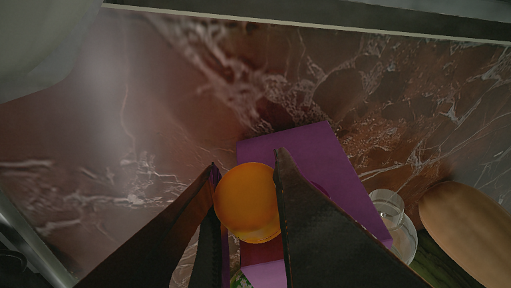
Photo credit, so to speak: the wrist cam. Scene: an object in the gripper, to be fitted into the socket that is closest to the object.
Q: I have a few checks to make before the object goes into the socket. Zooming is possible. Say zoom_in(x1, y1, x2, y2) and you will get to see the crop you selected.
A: zoom_in(140, 68, 360, 288)
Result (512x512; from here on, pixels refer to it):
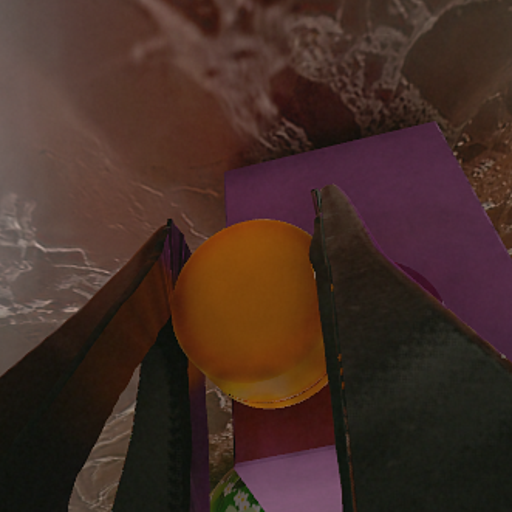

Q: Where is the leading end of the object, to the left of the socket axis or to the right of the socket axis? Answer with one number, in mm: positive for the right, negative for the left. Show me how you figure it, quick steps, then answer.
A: Leading end at (274, 326), socket at (368, 319)
Gap along the axis ≈ 9.3 mm
Pushed straight in, it lands at (284, 351)
Its miss has a component of 89.6 px to the left
Scale that way ≈ 4.81 px/mm
Offset = 89.6 / 4.81 = 18.6 mm
So: -18.6

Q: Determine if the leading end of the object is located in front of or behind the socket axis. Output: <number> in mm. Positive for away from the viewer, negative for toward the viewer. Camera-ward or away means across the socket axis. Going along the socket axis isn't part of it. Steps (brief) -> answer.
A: Leading end at (274, 326), socket at (368, 319)
Gap along the axis ≈ 9.3 mm
Pushed straight in, it lands at (284, 351)
Its miss has a component of 6.6 px toward the viewer
Scale that way ≈ 4.27 px/mm
Offset = 6.6 / 4.27 = 1.5 mm
So: -1.5

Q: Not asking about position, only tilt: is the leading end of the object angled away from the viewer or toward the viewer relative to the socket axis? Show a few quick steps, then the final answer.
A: If it were straight, the object would be seen about 35° from end-on
It's seen about 26° from end-on
Its tail end leans 35 - 26 = 9° toward the viewer, so its leading end points away from the viewer
So: Away

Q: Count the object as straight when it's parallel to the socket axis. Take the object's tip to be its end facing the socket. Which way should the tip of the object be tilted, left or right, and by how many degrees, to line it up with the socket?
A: Left, 4 degrees

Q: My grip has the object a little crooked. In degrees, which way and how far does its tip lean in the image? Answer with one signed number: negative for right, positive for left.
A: -4°
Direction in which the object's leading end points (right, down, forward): [0.26, 0.58, 0.77]
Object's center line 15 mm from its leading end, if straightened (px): (255, 280)
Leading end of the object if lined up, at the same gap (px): (363, 293)
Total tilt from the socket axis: 11 degrees
